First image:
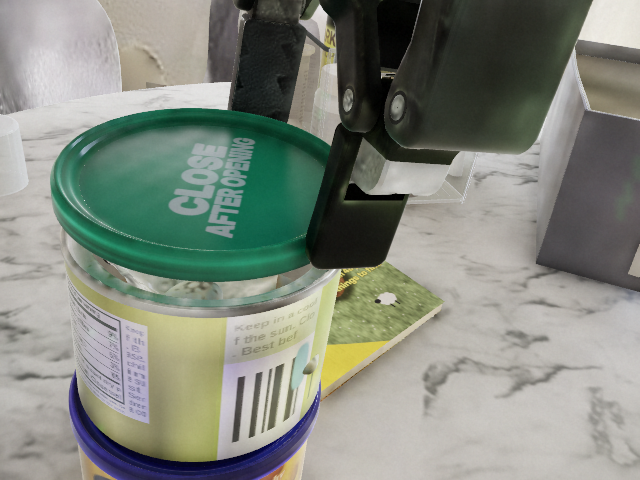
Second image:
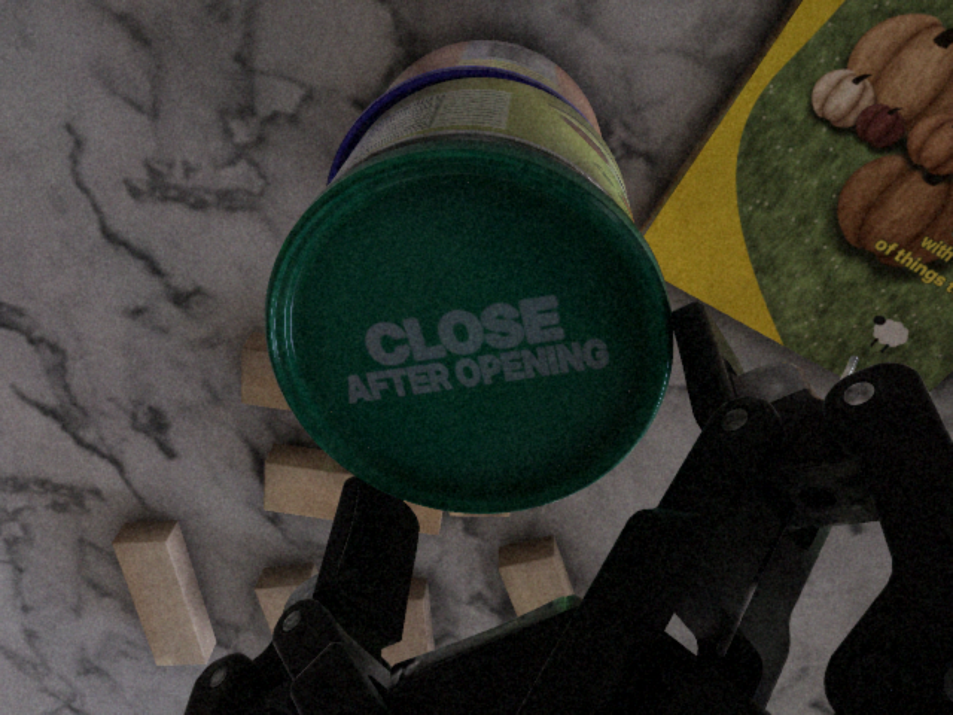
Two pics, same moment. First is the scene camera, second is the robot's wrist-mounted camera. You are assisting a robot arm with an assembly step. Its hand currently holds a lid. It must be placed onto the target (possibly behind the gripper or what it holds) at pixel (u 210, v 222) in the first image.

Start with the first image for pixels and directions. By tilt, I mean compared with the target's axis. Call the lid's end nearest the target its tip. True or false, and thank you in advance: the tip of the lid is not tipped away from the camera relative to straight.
False

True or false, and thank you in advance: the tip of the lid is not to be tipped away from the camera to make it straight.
True

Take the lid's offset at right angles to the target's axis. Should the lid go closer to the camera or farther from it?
Closer
